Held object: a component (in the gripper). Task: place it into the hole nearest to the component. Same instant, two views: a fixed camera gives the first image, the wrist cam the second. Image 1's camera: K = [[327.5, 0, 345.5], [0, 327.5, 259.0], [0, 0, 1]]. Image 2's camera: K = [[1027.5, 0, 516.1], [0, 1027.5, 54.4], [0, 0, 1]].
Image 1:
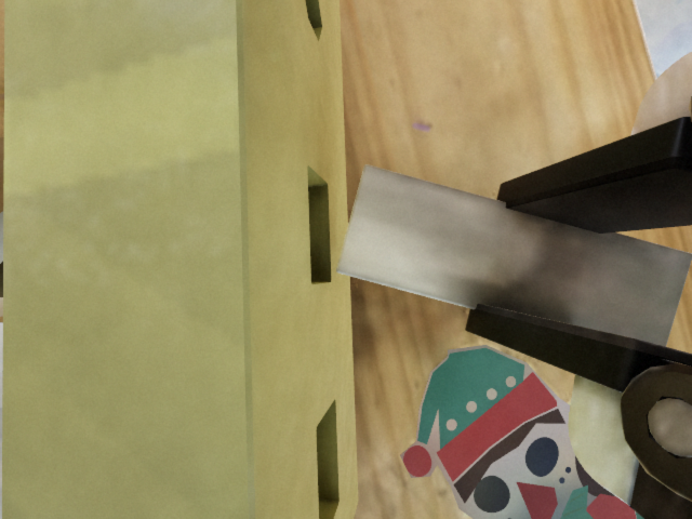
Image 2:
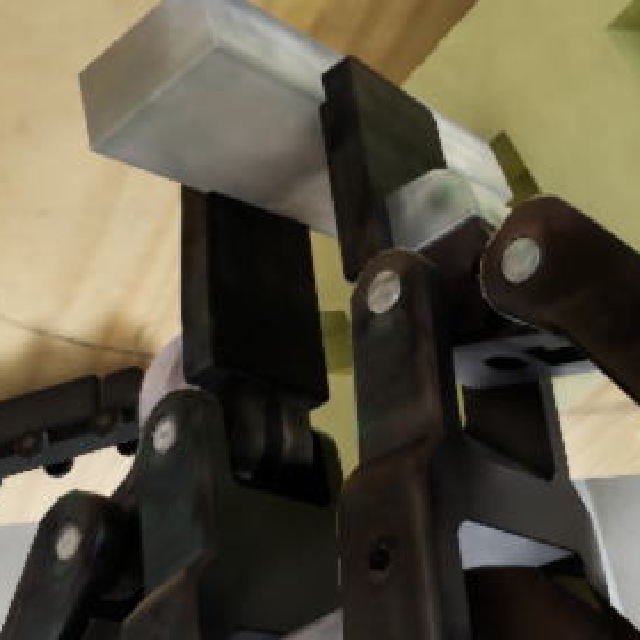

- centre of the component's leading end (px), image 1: [349, 221]
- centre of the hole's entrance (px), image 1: [320, 228]
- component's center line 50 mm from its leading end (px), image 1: [549, 275]
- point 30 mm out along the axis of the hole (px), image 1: [451, 219]
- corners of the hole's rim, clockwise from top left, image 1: [307, 164], [327, 183], [331, 282], [311, 284]
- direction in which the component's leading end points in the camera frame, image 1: [-0.97, -0.26, -0.01]
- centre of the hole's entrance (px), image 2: [483, 201]
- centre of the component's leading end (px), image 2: [452, 203]
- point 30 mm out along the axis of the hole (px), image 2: [371, 219]
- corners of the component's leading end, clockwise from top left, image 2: [393, 208], [487, 137], [515, 197], [416, 270]
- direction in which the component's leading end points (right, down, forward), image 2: [0.51, 0.37, 0.77]
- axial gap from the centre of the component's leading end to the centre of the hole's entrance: 6.8 mm
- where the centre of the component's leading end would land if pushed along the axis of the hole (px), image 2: [475, 199]
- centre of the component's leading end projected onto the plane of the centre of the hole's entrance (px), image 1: [322, 223]
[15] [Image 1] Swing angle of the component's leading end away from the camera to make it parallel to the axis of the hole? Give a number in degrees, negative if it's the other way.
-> 11
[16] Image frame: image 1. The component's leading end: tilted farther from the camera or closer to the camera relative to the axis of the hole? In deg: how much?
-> closer, 11°
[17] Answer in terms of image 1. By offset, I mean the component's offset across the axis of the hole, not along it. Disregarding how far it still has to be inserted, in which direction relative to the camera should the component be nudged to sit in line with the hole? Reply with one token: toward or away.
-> toward
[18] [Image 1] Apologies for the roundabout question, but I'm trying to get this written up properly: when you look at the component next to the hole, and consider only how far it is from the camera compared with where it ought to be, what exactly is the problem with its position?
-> It's too far from the camera
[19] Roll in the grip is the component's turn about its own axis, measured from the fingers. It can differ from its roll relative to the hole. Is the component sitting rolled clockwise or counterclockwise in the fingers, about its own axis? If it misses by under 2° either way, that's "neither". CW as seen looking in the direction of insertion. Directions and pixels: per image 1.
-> counterclockwise
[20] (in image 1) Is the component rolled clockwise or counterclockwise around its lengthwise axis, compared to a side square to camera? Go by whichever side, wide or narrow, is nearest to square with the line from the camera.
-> clockwise
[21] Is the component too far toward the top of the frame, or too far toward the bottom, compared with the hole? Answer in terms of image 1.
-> Too far toward the top
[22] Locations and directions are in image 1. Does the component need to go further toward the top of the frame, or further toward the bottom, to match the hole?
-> Further toward the bottom
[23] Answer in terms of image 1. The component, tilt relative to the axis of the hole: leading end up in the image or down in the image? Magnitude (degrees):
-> up, 19°
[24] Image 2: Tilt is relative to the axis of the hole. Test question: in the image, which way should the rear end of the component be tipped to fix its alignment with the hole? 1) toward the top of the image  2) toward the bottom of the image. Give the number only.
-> 2
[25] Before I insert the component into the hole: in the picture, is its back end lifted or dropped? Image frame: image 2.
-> Lifted
